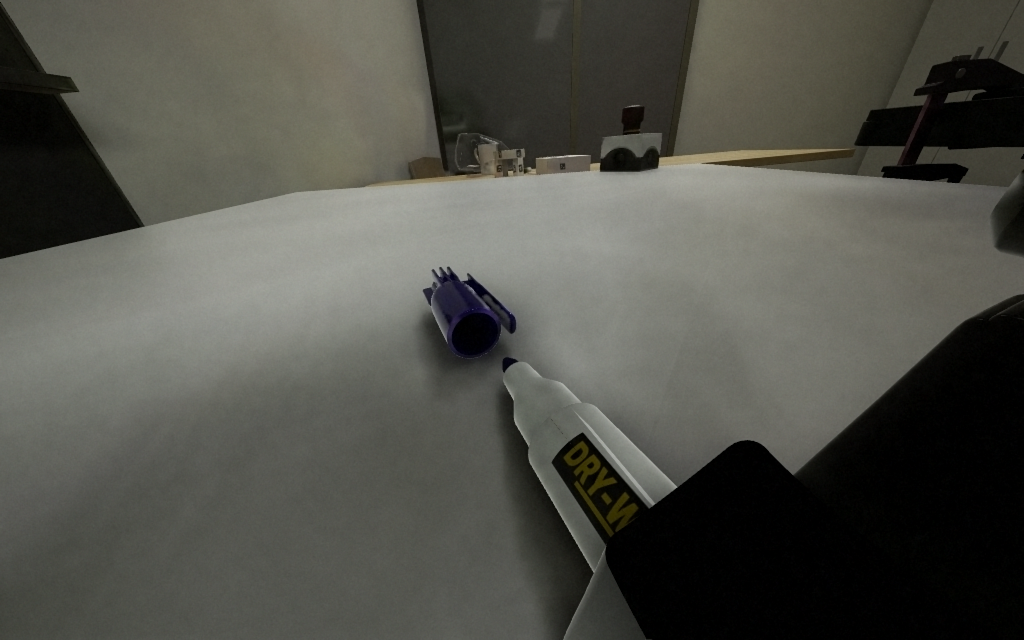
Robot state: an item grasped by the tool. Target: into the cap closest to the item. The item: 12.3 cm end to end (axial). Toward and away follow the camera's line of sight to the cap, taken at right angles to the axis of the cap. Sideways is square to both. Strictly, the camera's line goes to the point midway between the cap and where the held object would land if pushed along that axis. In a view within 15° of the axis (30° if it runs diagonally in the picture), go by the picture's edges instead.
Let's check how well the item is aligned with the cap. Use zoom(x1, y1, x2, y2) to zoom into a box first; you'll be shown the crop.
zoom(390, 280, 580, 470)
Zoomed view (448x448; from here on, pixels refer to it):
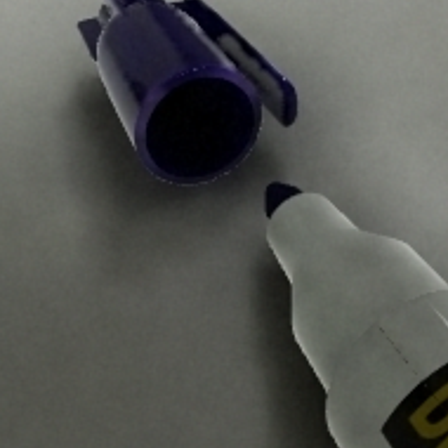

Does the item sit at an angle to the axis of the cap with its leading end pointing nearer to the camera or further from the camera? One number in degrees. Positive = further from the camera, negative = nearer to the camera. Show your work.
Leading end at (272, 187)
30 mm back along its center line: (429, 390)
If it were straight, that would be at (433, 406)
The difference has a component of 14.5 px nearer to the camera
At about 7.42 px/mm, that's 14.5 / 7.42 = 2.0 mm
Its tail end leans asin(2.0 / 30) = 4° that way, so its leading end points further from the camera
Answer: 4

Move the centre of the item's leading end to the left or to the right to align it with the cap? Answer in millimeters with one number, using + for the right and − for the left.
-2.6

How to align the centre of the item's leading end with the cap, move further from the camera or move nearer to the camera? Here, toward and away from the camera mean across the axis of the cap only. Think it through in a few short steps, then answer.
Leading end at (272, 187), cap at (201, 128)
Gap along the axis ≈ 11.2 mm
Pushed straight in, it lands at (234, 137)
Its miss has a component of 26.6 px further from the camera
Scale that way ≈ 6.93 px/mm
Offset = 26.6 / 6.93 = 3.8 mm
Answer: nearer
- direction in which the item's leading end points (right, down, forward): [-0.39, -0.38, 0.84]
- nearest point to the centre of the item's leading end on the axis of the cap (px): (235, 179)
